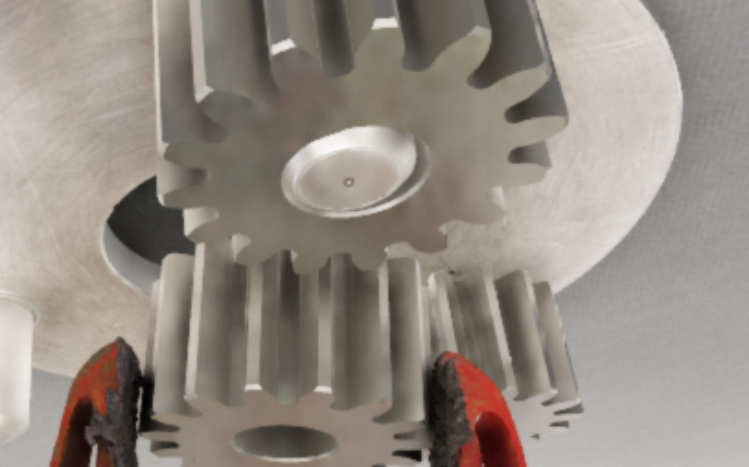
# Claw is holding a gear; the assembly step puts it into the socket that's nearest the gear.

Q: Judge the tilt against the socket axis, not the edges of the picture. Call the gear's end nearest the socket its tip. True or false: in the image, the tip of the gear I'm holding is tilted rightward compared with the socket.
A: True
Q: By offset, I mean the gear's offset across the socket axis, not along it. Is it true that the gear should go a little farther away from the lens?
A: Yes
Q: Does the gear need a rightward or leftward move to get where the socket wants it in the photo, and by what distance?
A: Leftward, 5.7 mm
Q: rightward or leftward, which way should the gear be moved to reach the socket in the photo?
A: leftward
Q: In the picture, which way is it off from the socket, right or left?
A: right
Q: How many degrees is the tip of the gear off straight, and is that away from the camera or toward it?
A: 2°, away from the camera
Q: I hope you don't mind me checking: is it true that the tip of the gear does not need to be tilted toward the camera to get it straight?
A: No
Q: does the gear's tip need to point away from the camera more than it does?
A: no
